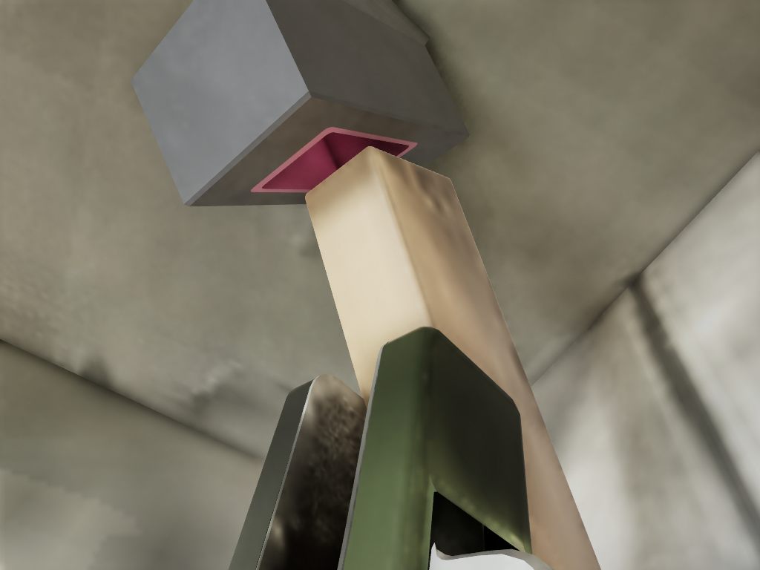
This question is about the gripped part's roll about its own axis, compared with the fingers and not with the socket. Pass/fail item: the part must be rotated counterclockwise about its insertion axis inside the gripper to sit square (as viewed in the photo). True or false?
False
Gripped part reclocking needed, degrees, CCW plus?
-2.1°
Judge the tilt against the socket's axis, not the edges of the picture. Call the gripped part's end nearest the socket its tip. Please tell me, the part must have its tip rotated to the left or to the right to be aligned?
To the left.
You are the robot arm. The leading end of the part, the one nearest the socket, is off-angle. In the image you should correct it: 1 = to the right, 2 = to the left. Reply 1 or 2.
2
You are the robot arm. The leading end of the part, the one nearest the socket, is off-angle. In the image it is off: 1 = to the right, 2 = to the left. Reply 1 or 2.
1
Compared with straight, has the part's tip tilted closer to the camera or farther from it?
Farther from the camera.
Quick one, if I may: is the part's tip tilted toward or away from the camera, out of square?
Away
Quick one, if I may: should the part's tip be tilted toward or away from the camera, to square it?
Toward
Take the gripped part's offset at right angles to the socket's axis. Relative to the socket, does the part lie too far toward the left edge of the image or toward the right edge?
It lies too far toward the right edge.
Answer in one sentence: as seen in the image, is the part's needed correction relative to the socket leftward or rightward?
Its needed correction is leftward.
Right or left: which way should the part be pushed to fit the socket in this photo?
It should be pushed to the left.
